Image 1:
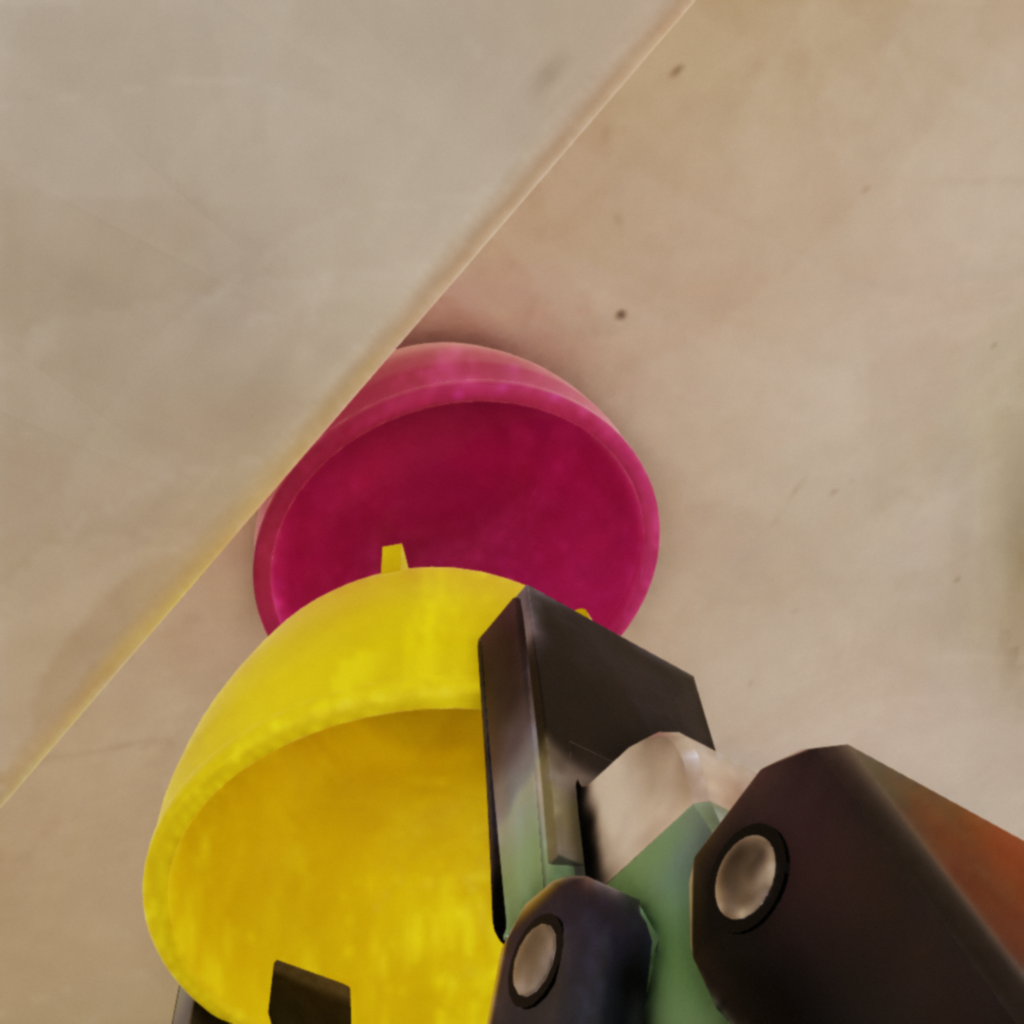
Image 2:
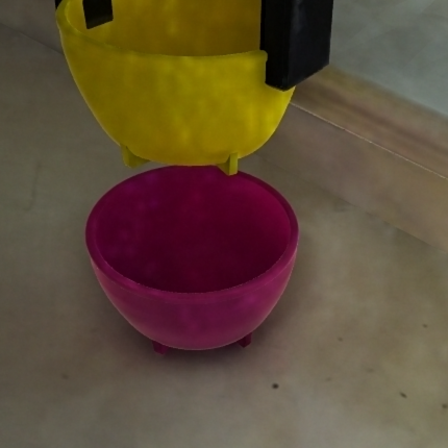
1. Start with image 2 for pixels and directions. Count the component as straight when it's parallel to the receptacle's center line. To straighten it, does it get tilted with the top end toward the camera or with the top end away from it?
Top toward

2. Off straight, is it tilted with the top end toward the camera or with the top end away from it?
Top away

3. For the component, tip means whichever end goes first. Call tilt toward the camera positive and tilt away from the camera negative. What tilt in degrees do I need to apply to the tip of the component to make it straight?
-7°

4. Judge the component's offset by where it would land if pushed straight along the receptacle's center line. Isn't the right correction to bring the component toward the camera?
Yes

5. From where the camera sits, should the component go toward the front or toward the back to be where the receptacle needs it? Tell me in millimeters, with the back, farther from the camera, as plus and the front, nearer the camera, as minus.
-9 mm

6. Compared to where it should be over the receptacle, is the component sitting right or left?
right
